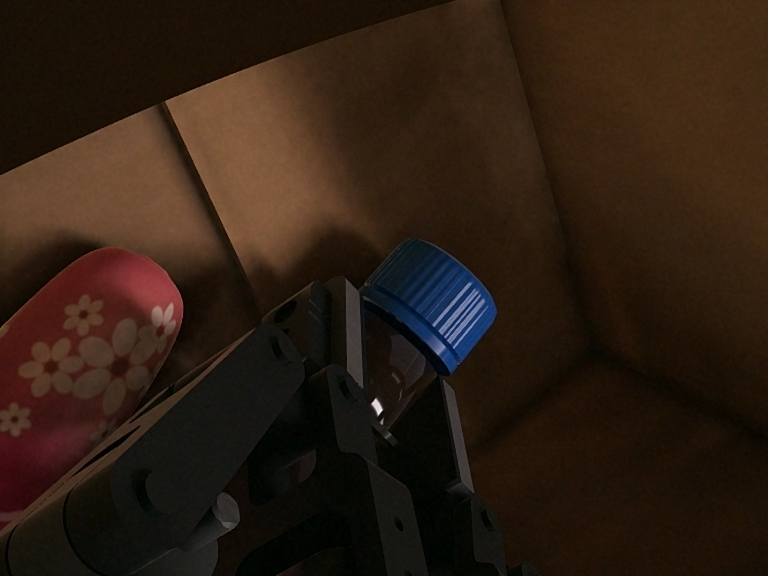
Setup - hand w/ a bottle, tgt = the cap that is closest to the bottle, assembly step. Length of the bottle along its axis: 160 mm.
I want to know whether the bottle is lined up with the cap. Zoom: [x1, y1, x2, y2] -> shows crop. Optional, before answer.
[330, 280, 470, 420]
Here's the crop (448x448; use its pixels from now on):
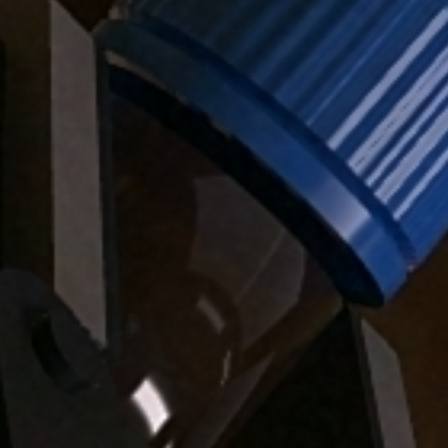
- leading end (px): (211, 198)
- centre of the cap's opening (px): (229, 177)
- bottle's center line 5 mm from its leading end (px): (168, 248)
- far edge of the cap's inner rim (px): (211, 198)
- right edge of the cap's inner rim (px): (361, 291)
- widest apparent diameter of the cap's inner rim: 343 px
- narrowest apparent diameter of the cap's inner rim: 58 px
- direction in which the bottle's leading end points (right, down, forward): [0.65, -0.74, 0.20]
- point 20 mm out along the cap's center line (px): (54, 382)
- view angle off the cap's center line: 80 degrees
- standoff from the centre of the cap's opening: 0.0021 m
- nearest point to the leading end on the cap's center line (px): (211, 198)
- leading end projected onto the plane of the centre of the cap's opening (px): (229, 177)
